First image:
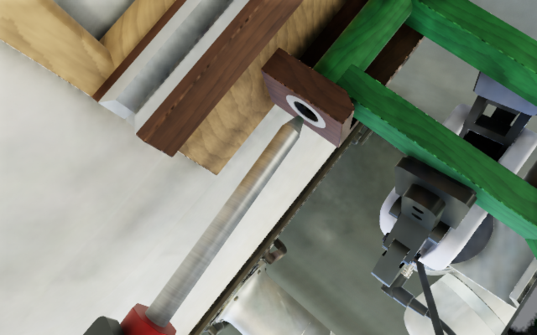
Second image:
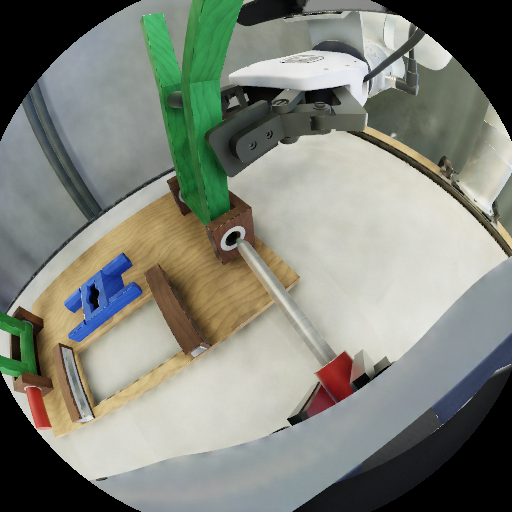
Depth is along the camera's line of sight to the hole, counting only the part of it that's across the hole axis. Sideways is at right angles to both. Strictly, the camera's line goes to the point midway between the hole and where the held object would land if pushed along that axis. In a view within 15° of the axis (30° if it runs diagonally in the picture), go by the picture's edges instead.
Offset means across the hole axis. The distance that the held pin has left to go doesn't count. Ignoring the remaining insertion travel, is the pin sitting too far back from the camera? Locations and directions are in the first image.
Yes.

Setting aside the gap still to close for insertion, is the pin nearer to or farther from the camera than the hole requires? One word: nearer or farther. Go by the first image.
farther

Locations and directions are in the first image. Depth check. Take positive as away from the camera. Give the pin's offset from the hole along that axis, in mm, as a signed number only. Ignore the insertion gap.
+2.7

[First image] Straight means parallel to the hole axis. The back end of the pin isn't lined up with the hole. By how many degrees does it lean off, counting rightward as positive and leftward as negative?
+3.3°

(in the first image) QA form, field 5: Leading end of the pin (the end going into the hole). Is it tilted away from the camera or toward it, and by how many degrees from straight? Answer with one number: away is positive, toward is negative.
10.4°
